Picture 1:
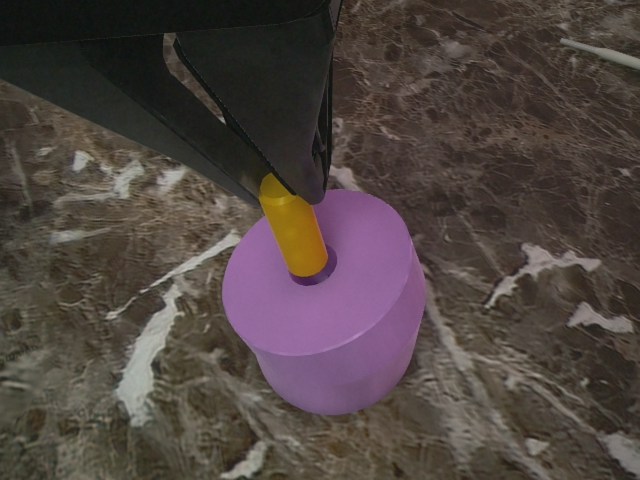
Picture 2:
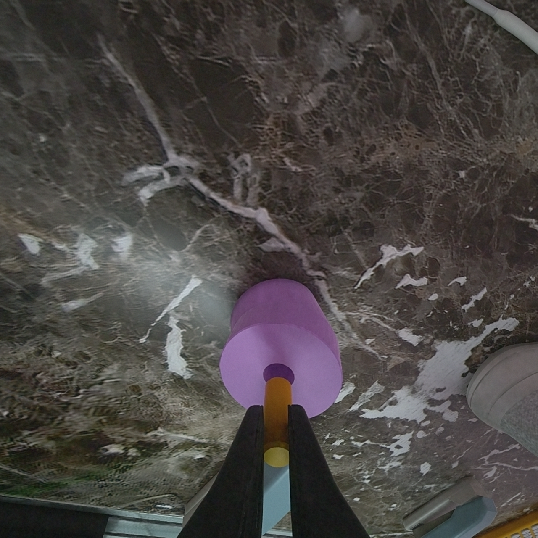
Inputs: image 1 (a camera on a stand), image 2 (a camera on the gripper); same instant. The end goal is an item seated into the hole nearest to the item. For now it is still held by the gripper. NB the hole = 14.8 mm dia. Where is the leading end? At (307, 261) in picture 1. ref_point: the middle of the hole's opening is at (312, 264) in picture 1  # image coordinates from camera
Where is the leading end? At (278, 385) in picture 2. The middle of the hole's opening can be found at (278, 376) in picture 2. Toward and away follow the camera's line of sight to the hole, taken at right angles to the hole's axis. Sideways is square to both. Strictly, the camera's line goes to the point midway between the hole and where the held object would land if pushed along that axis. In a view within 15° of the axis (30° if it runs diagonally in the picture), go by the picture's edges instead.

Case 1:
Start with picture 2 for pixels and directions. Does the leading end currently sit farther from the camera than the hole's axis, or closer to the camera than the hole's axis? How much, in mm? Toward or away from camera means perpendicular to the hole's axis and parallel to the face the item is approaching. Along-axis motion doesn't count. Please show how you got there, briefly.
Picture 2: leading end at (278, 385), hole at (278, 376)
Picture 1: leading end at (307, 261), hole at (312, 264)
Let g be the gap along the axis, d the offset away from picture 2's camera, and s the offset to the right in picture 2
s ≈ 0.5 mm
In picture 2 it looks 4.0 mm out along the axis: 0.69 g + 0.73 d = 4.0
In picture 1 it looks 1.3 mm out along the axis: 0.66 g - 0.55 d - 0.51 s = 1.3
Solving: g = 3.9 mm, d = 1.8 mm
Final answer: 1.8 mm farther

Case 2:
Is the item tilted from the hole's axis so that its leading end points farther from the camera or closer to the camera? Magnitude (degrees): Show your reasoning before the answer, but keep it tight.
Leading end at (278, 385)
30 mm back along its center line: (277, 451)
If it were straight, that would be at (267, 451)
The difference has a component of 2.1 px closer to the camera
At about 1.95 px/mm, that's 2.1 / 1.95 = 1.1 mm
Its back end leans asin(1.1 / 30) = 2° that way, so its leading end points farther from the camera
Final answer: 2° farther

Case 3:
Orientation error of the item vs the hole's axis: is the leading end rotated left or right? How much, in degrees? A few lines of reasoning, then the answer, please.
Leading end at (278, 385)
30 mm back along its center line: (277, 451)
If it were straight, that would be at (267, 451)
The difference has a component of 10.2 px right
At about 2.92 px/mm, that's 10.2 / 2.92 = 3.5 mm
Its back end leans asin(3.5 / 30) = 7° that way, so its leading end points left
Final answer: 7° left

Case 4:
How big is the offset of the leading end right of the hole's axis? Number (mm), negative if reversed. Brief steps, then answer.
Leading end at (278, 385), hole at (278, 376)
Gap along the axis ≈ 3.9 mm
Pushed straight in, it lands at (279, 379)
Its miss has a component of 1.2 px right
Scale that way ≈ 2.16 px/mm
Offset = 1.2 / 2.16 = 0.6 mm
Final answer: +0.6
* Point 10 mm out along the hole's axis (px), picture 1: (300, 243)
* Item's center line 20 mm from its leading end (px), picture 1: (290, 215)
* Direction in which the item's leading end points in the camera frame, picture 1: [0.20, 0.61, 0.76]
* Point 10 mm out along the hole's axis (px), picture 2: (275, 393)
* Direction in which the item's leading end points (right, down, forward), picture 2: [0.04, -0.33, 0.94]
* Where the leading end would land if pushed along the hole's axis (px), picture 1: (312, 269)
